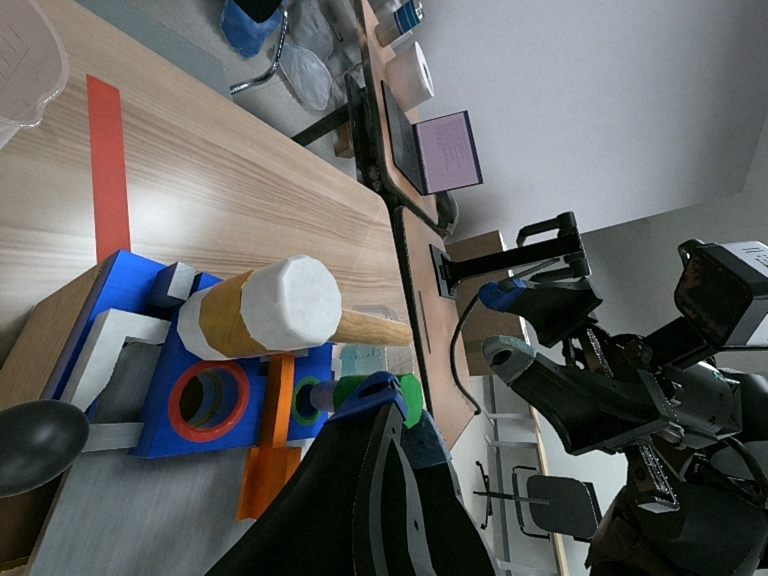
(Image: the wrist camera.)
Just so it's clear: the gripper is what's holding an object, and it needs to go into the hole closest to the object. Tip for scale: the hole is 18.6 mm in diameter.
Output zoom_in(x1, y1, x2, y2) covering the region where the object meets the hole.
zoom_in(270, 350, 370, 450)
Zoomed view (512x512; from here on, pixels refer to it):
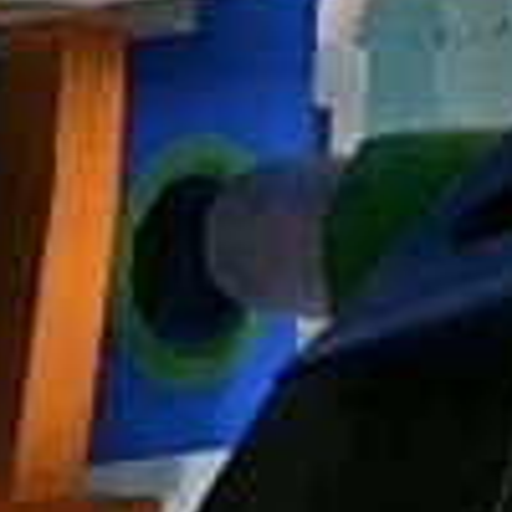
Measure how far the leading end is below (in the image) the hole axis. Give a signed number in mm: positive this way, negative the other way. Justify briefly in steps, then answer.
Leading end at (254, 232), hole at (199, 257)
Gap along the axis ≈ 5.5 mm
Pushed straight in, it lands at (219, 233)
Its miss has a component of 22.9 px up in the image
Scale that way ≈ 9.33 px/mm
Offset = 22.9 / 9.33 = 2.5 mm
=> -2.5
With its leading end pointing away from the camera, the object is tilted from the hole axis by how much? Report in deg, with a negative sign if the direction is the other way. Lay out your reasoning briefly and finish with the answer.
If it were straight, the object would be seen about 47° from end-on
It's seen about 40° from end-on
Its back end leans 47 - 40 = 7° towards the camera, so its leading end points away from the camera
=> +7
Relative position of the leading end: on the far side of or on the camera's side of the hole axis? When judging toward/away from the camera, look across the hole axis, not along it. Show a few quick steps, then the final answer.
Leading end at (254, 232), hole at (199, 257)
Gap along the axis ≈ 5.5 mm
Pushed straight in, it lands at (219, 233)
Its miss has a component of 18.2 px away from the camera
Scale that way ≈ 6.23 px/mm
Offset = 18.2 / 6.23 = 2.9 mm
=> Far side
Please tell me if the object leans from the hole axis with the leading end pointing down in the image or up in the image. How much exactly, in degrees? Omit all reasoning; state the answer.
Up, 3°
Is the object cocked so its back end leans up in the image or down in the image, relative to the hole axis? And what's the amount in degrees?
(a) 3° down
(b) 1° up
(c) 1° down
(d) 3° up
a
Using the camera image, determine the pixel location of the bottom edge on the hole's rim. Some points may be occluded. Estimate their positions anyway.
(193, 353)
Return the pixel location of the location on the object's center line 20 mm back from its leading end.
(376, 238)
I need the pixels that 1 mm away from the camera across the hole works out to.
6.3
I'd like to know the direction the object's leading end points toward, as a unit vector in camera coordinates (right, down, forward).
[-0.79, 0.20, 0.58]
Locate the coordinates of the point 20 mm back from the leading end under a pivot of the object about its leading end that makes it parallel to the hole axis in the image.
(393, 226)
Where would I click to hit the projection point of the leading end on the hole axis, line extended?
(235, 256)
